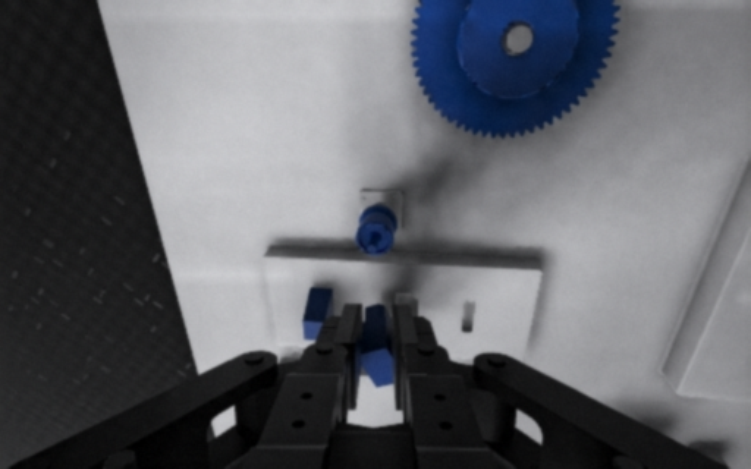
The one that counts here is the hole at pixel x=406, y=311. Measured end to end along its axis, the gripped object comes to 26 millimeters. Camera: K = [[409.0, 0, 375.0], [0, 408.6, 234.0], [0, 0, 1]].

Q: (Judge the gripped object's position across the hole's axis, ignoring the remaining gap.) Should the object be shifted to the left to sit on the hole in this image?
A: No

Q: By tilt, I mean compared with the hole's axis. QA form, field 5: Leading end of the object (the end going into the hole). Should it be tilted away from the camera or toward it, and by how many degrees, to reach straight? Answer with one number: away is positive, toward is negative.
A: 8°

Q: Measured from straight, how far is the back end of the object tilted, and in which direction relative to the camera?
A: 8°, away from the camera

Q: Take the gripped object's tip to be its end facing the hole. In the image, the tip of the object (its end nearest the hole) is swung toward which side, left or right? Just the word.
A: left

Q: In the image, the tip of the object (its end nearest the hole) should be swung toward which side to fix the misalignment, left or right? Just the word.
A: right
